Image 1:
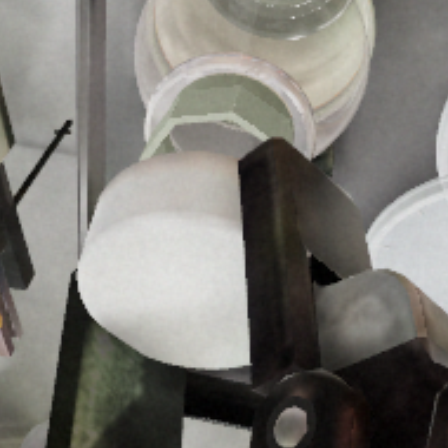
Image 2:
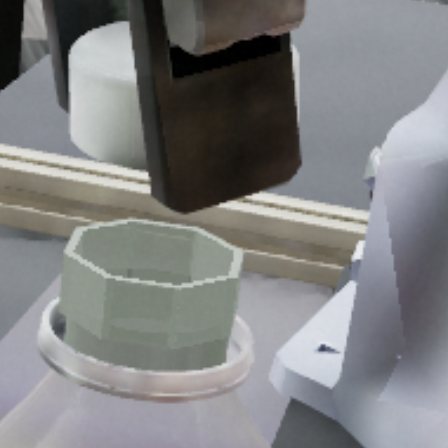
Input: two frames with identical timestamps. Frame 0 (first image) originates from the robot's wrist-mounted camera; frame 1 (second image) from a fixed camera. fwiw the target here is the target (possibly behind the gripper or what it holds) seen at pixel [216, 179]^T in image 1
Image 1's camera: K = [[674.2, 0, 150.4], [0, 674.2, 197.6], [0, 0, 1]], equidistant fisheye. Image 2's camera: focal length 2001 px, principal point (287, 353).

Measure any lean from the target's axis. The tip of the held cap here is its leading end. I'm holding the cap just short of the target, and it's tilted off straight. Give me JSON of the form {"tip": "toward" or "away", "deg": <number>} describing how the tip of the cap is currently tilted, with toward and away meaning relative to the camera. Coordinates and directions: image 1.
{"tip": "toward", "deg": 3.6}

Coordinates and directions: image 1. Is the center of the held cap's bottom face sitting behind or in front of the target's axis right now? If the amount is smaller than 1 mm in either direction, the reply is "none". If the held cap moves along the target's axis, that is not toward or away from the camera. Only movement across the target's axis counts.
In front

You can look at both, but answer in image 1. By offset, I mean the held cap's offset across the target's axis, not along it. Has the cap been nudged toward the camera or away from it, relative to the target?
Toward it

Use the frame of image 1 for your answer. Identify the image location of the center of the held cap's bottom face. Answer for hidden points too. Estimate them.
(202, 237)

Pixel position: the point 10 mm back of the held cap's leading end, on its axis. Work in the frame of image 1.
(193, 284)

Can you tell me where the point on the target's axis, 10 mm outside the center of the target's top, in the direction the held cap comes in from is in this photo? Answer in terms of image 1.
(206, 212)

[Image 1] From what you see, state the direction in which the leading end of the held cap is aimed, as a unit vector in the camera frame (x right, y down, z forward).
[0.18, -0.65, 0.74]

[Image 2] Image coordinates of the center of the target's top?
(154, 251)

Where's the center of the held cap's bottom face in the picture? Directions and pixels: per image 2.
(184, 134)

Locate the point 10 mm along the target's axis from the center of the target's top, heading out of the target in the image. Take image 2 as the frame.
(161, 191)

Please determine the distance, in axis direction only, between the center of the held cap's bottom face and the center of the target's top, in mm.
20.3 mm

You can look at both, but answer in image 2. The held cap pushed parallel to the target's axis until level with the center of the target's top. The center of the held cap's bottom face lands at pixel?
(171, 258)

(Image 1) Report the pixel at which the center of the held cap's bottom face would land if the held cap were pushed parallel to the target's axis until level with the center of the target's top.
(223, 166)
